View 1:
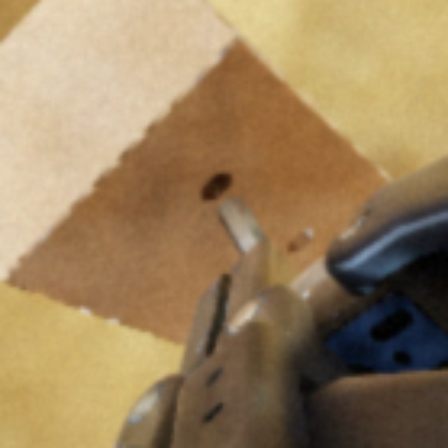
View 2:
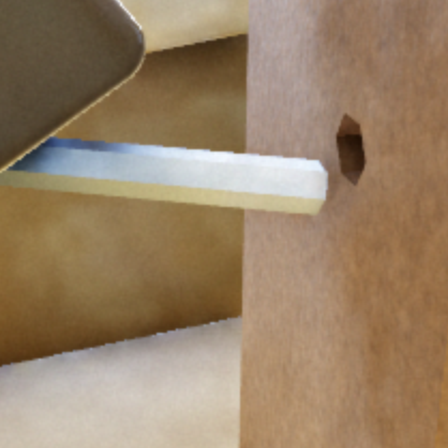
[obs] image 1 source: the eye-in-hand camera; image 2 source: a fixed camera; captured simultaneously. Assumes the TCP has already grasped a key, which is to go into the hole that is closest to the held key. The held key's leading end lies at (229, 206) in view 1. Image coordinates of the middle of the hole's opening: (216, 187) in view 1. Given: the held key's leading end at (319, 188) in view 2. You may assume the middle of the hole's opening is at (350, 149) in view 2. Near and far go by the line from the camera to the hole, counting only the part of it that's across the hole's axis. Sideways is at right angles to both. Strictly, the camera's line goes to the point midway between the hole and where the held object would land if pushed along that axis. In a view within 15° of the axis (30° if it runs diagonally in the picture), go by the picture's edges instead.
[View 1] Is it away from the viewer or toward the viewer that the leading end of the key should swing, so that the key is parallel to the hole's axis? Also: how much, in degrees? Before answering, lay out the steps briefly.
If it were straight, the key would be seen about 62° from end-on
It's seen about 54° from end-on
Its tail end leans 62 - 54 = 8° toward the viewer, so its leading end points away from the viewer
Answer: 8° toward
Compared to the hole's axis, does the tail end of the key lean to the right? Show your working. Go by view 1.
Leading end at (229, 206)
10 mm back along its center line: (254, 248)
If it were straight, that would be at (264, 246)
The difference has a component of 8.5 px to the left
At about 5.93 px/mm, that's 8.5 / 5.93 = 1.4 mm
Its tail end leans asin(1.4 / 10) = 8° that way, so its leading end points to the right
Answer: No
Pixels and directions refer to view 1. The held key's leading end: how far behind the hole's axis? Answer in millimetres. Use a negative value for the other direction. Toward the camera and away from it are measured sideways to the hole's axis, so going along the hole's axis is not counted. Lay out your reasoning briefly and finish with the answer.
View 1: leading end at (229, 206), hole at (216, 187)
View 2: leading end at (319, 188), hole at (350, 149)
Let g be the gap along the axis, d the offset away from view 1's camera, and s the offset to the right in view 1
s ≈ -0.5 mm
In view 1 it looks 4.1 mm out along the axis: 0.88 g + 0.48 d = 4.1
In view 2 it looks 3.5 mm across the axis (down is positive): 0.85 d + 0.53 s = 3.5
Solving: g = 2.2 mm, d = 4.4 mm
Answer: 4.4
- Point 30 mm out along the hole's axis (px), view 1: (325, 311)
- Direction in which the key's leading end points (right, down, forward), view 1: [-0.39, -0.70, 0.60]
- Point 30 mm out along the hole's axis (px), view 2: (37, 182)
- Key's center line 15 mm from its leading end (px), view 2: (165, 173)
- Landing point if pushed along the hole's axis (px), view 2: (343, 185)
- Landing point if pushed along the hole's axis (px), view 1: (222, 198)
